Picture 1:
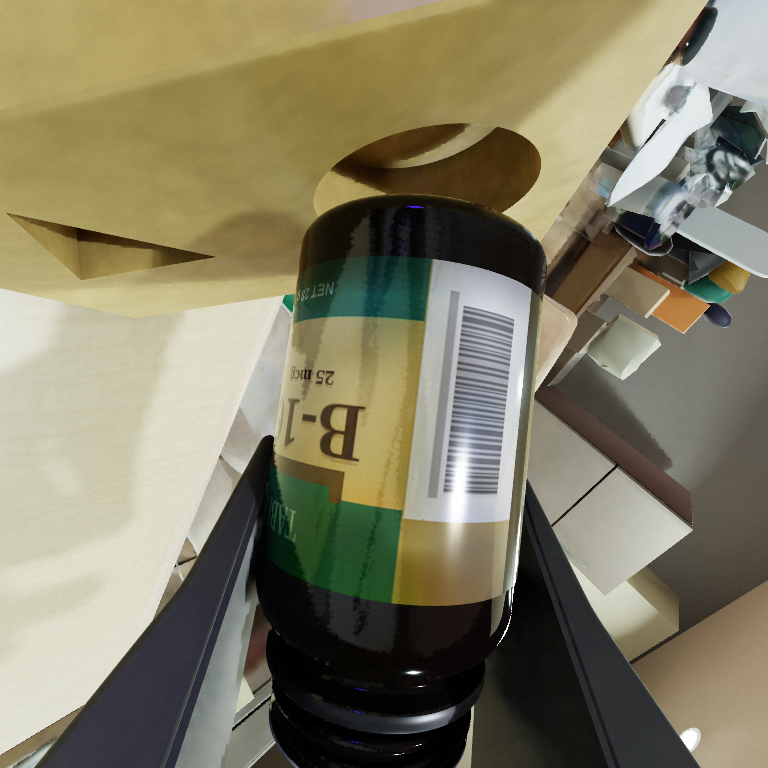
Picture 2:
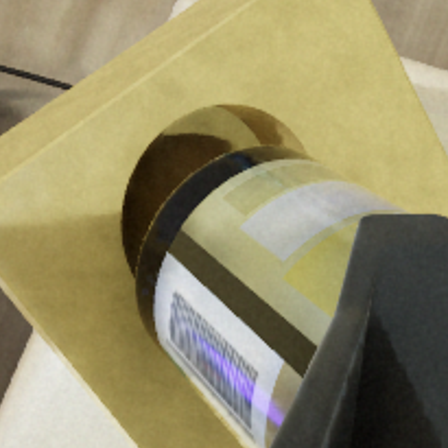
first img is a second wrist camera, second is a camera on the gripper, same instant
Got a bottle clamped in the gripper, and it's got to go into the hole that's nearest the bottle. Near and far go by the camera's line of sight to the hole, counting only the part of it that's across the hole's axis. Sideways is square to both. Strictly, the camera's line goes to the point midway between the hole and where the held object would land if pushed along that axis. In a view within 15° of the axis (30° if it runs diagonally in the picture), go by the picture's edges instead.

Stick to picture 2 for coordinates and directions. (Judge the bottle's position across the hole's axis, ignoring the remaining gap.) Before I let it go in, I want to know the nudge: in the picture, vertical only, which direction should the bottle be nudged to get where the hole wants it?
Up
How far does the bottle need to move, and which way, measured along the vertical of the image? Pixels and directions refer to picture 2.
6.5 mm toward the top
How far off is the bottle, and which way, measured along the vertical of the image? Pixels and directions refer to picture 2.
6.5 mm toward the bottom
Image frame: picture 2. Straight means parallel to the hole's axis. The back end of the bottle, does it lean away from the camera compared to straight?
Yes
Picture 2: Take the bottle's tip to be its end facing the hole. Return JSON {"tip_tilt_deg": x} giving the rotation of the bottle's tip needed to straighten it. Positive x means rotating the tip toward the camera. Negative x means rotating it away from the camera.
{"tip_tilt_deg": -8}
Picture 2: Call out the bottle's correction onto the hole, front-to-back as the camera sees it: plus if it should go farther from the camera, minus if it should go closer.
+2.3 mm
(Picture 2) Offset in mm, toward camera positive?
2.3 mm
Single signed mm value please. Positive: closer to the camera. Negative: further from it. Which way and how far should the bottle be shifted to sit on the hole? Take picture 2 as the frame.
-2.3
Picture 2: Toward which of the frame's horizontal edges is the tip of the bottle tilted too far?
Toward the top edge
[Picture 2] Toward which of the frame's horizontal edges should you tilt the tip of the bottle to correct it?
Toward the bottom edge
